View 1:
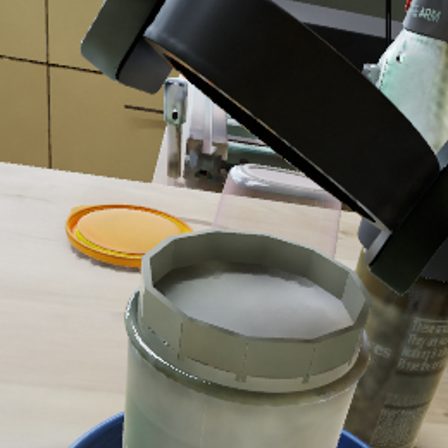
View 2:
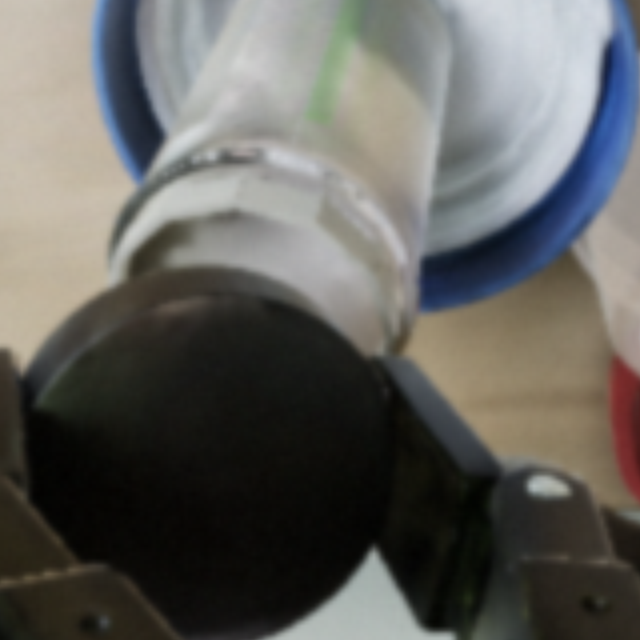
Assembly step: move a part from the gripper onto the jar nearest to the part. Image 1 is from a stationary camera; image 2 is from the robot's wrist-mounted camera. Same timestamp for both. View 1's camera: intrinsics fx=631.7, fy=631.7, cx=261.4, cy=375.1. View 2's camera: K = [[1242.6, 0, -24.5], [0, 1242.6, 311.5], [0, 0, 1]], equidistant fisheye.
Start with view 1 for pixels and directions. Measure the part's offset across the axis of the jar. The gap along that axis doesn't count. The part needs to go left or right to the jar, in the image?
Right
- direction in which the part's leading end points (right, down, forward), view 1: [-0.60, 0.76, 0.24]

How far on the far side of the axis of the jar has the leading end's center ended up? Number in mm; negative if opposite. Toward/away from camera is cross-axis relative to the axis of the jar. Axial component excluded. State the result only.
-0.8

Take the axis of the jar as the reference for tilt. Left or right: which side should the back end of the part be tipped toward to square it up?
Left

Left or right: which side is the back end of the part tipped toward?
Right
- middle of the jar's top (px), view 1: (258, 278)
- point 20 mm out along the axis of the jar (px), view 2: (213, 419)
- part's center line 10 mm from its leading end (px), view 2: (207, 480)
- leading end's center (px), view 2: (192, 448)
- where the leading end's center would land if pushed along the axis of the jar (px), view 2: (233, 333)
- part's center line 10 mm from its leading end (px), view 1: (310, 89)
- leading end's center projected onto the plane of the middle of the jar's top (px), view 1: (248, 278)
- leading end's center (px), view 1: (272, 143)
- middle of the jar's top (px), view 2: (245, 329)

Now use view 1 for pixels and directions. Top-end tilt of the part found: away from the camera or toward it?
The top end is tilted 19° away from the camera.

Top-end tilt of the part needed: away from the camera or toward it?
The top end needs tilting 19° toward the camera.
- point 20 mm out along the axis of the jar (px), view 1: (277, 173)

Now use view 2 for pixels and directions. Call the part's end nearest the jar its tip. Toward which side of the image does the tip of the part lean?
Left

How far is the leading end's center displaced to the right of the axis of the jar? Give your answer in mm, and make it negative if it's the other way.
-1.4

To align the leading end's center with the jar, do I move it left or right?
right
